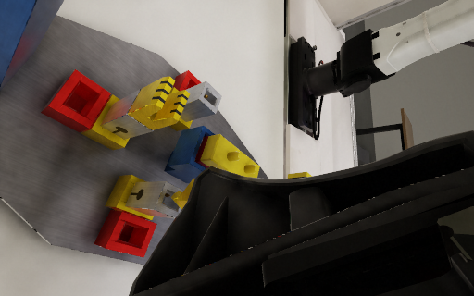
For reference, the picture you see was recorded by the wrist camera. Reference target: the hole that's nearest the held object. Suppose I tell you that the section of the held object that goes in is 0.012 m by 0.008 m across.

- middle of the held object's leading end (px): (177, 201)
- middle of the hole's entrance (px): (172, 200)
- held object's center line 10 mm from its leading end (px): (186, 200)
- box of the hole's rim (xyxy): [161, 190, 182, 210]
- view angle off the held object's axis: 34.8°
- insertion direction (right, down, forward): [-0.76, 0.11, 0.65]
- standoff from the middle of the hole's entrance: 0.0031 m
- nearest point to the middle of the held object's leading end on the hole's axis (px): (174, 200)
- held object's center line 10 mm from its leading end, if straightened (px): (186, 201)
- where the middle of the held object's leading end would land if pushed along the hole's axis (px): (175, 200)

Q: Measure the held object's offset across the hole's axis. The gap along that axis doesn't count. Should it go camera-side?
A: Yes.

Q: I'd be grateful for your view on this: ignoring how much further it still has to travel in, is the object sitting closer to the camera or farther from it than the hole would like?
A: farther

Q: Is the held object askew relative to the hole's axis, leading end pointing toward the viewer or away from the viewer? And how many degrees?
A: away, 0.8°

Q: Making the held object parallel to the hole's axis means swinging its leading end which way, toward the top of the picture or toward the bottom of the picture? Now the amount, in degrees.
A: up, 3.3°

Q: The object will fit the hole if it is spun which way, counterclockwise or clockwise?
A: counterclockwise
